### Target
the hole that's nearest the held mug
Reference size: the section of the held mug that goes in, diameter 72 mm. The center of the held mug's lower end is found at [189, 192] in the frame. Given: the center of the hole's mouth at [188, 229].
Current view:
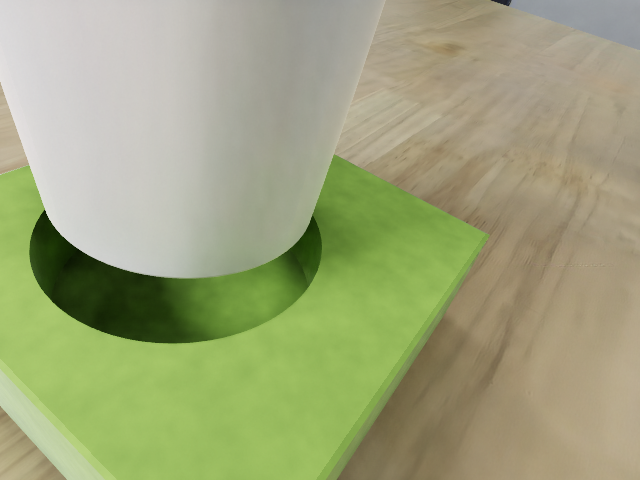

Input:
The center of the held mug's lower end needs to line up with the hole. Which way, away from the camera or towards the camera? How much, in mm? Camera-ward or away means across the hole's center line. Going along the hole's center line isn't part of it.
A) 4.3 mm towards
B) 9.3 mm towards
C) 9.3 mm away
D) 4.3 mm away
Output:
B
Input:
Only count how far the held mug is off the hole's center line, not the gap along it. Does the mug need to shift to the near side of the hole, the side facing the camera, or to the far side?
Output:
near
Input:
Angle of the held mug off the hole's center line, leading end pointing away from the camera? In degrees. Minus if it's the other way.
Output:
-1
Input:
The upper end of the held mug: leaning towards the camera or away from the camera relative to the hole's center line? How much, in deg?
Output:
Away, 1 deg
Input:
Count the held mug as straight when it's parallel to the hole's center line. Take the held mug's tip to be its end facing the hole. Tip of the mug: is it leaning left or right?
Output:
Left.
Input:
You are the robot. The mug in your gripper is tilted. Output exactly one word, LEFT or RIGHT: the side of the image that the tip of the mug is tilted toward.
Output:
LEFT
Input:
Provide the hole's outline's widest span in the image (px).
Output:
292 px
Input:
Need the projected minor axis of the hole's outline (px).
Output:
187 px
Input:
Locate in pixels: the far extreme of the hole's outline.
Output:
[186, 155]
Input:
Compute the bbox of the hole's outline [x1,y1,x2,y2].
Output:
[29, 156, 321, 343]
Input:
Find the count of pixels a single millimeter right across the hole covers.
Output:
3.9
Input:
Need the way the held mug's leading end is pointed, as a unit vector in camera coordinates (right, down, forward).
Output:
[-0.21, 0.75, 0.62]
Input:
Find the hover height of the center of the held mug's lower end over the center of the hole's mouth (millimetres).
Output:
5.2 mm
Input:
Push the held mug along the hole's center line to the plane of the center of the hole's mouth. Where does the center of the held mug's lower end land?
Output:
[189, 207]
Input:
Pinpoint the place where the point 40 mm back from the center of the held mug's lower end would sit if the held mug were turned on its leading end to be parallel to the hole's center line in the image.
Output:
[186, 43]
